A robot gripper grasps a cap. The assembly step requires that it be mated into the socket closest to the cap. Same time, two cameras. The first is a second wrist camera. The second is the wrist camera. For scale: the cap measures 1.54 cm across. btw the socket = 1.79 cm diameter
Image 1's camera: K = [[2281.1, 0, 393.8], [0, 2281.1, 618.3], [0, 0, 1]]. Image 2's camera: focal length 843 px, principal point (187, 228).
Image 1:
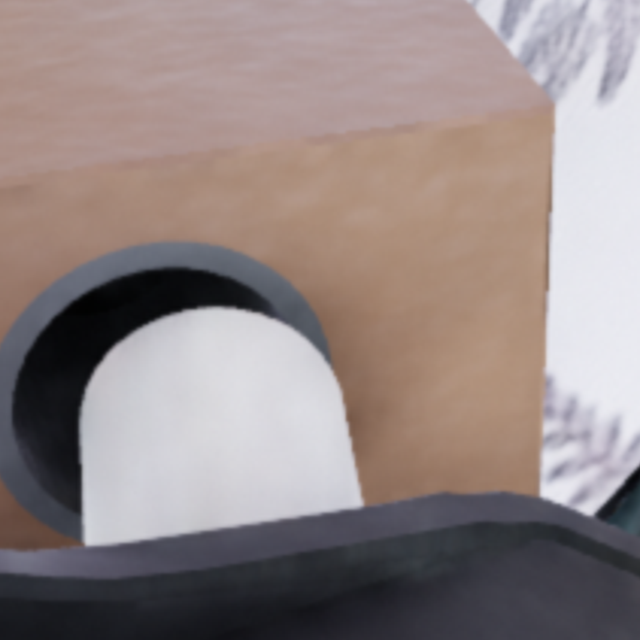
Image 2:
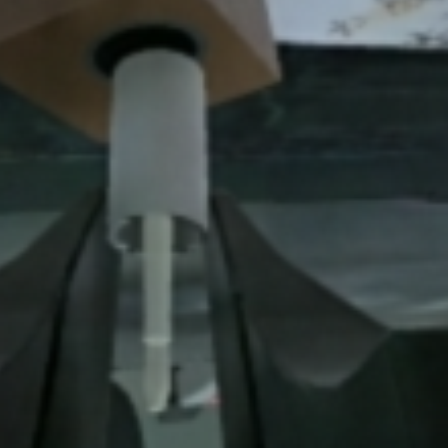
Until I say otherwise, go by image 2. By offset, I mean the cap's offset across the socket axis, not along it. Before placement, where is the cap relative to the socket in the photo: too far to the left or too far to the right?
It's too far to the right.
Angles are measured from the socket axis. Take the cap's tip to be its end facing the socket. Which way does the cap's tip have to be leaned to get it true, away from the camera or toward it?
Toward
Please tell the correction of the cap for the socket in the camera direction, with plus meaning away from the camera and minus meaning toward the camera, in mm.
-1.9 mm
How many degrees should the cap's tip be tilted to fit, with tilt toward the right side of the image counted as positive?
-7°
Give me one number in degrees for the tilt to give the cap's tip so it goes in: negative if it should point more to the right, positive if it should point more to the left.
+7°
